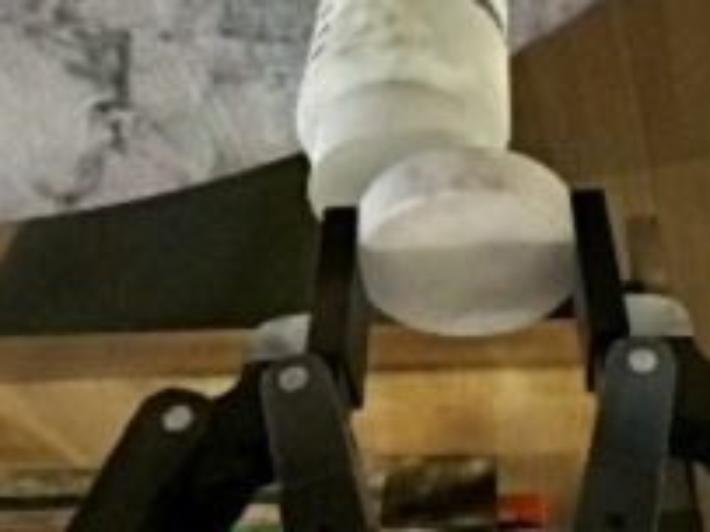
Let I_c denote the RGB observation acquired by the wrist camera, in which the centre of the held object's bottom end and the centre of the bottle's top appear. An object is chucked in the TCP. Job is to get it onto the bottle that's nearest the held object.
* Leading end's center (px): (468, 226)
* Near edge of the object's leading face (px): (477, 144)
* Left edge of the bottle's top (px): (307, 194)
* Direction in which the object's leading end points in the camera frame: [-0.03, -0.78, 0.62]
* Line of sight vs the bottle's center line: 47°
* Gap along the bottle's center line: 12.6 mm
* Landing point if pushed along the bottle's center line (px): (468, 184)
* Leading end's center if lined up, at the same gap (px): (394, 242)
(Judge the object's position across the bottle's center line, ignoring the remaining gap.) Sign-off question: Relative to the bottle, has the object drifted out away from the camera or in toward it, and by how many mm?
In toward the camera, 6.6 mm
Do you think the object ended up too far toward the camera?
Yes
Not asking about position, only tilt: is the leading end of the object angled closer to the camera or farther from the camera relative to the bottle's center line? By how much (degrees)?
0°
